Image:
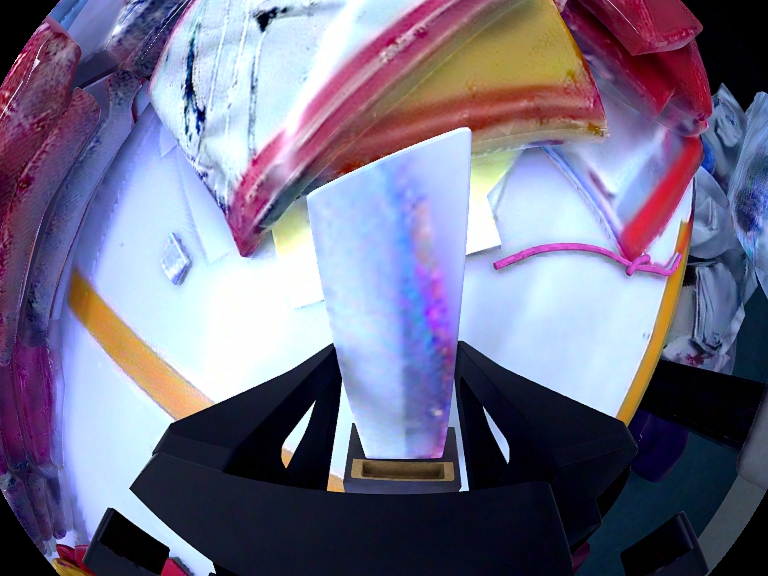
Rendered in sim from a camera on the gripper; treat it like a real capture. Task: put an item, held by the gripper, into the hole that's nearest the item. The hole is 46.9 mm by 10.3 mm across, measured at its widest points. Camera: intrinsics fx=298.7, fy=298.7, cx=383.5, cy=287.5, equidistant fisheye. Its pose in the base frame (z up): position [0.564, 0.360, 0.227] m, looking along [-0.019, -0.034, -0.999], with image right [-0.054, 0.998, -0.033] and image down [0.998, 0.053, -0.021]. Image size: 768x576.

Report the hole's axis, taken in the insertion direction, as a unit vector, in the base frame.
[0.86, 0.00, -0.50]
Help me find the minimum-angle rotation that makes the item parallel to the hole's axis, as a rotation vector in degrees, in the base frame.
[-2, 0, -4]
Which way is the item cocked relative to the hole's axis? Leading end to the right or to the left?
Right
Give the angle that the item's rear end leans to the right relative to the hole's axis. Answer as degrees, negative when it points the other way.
-4
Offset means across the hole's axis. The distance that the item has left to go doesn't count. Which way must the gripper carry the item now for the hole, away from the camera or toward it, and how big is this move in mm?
Toward the camera, 6.7 mm.
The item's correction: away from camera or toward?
Toward the camera.
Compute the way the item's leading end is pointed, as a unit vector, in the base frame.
[0.86, 0.08, -0.50]
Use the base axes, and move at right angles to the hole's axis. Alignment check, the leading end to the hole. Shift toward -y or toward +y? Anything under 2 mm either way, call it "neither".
neither
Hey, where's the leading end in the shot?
(403, 454)
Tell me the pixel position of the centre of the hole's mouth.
(403, 471)
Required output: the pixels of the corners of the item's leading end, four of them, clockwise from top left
(366, 449), (441, 448), (442, 458), (365, 458)
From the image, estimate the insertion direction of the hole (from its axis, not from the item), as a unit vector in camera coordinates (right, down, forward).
[-0.03, 0.87, 0.49]
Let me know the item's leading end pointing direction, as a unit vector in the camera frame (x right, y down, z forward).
[0.05, 0.88, 0.48]
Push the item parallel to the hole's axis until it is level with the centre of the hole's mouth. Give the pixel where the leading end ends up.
(402, 461)
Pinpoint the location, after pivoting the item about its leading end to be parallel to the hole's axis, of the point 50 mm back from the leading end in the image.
(412, 400)
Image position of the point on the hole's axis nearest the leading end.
(404, 464)
